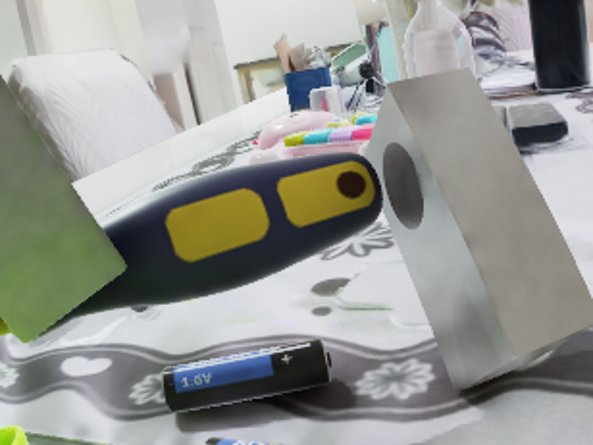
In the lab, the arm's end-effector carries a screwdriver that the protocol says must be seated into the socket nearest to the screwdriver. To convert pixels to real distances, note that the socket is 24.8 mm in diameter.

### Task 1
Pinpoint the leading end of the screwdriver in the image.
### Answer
[365, 186]
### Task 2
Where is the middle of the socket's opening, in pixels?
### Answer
[402, 186]
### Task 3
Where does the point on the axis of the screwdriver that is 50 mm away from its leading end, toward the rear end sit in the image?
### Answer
[200, 237]
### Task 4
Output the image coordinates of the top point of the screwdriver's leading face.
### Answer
[354, 152]
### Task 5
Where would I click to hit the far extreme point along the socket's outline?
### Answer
[386, 190]
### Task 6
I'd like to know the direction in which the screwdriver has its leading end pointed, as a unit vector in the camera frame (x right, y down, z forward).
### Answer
[0.91, -0.27, 0.32]
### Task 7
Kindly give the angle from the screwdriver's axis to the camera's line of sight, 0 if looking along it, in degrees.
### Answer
57 deg
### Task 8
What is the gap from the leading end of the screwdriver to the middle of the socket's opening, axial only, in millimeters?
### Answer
9.0 mm
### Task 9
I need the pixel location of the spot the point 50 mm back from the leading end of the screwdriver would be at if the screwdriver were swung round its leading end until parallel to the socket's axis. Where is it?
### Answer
[190, 231]
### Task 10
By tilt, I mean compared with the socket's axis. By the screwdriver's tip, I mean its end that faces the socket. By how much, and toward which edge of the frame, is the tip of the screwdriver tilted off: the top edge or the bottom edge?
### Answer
2° toward the top edge
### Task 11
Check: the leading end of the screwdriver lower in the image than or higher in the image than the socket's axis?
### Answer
Higher
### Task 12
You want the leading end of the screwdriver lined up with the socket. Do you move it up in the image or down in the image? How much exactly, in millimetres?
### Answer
Down, 2.4 mm
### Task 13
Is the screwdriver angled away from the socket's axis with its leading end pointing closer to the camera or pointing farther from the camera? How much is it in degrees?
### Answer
Farther, 13 deg
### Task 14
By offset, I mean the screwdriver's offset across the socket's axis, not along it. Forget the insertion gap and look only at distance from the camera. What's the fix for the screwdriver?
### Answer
Move it toward the camera.
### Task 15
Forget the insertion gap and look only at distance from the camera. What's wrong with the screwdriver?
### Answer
Too far from the camera.
